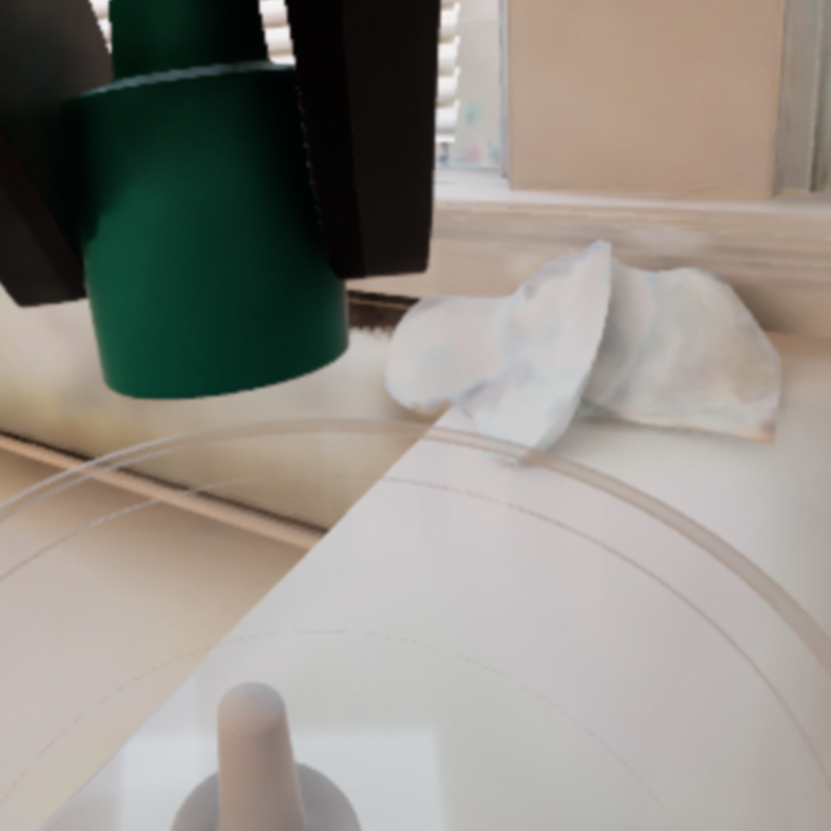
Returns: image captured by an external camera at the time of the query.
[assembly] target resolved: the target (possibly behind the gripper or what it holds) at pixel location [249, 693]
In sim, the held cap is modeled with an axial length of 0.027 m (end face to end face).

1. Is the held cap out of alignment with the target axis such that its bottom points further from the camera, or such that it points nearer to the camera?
nearer
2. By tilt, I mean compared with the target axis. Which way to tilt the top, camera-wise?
Toward the camera.
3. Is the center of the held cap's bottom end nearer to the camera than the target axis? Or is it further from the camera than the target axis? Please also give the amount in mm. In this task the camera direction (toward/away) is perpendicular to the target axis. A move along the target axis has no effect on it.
3.9 mm nearer
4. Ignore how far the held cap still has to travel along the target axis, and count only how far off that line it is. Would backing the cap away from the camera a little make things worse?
No
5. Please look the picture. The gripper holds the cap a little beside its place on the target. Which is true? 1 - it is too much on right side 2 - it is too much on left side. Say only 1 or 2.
1
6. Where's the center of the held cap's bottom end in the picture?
(229, 365)
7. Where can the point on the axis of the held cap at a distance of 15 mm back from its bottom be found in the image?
(204, 163)
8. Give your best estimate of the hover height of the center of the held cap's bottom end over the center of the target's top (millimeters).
32.0
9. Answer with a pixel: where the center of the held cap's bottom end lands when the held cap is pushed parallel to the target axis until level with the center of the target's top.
(263, 727)
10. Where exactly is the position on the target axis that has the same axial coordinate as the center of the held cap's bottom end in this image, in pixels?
(216, 348)
